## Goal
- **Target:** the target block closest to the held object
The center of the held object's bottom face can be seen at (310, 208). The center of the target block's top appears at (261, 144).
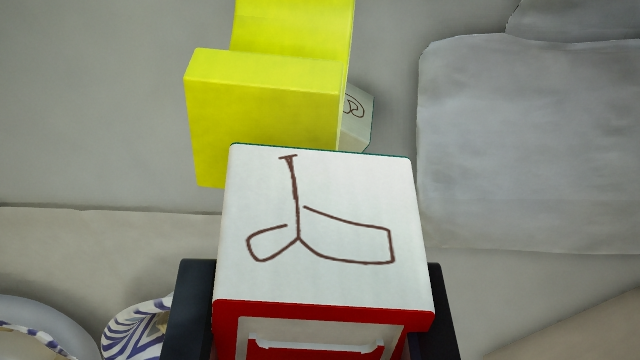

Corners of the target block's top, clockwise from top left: (180, 76), (340, 93), (331, 203), (195, 187)
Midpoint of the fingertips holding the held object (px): (311, 296)
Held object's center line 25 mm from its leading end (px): (312, 332)
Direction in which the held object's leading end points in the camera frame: [-0.02, -0.73, 0.69]
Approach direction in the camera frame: [0.11, -0.70, 0.70]

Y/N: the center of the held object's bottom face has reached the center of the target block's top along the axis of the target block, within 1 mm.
No
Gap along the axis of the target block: 16 mm
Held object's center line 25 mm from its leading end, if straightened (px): (290, 329)
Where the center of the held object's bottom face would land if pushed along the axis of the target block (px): (321, 147)

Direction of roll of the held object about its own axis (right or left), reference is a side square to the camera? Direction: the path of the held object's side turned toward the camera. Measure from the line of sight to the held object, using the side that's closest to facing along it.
Right

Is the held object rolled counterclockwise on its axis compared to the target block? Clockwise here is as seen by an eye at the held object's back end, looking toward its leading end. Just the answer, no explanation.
No

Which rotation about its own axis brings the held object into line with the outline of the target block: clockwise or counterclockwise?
Counterclockwise

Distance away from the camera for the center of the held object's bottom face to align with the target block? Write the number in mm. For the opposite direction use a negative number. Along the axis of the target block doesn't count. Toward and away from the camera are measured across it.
3

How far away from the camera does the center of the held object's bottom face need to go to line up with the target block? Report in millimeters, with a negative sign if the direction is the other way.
3

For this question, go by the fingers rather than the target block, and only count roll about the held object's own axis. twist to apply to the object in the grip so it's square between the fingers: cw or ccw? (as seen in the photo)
ccw

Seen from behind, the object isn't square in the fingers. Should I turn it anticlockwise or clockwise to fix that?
anticlockwise
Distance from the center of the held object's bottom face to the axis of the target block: 12 mm
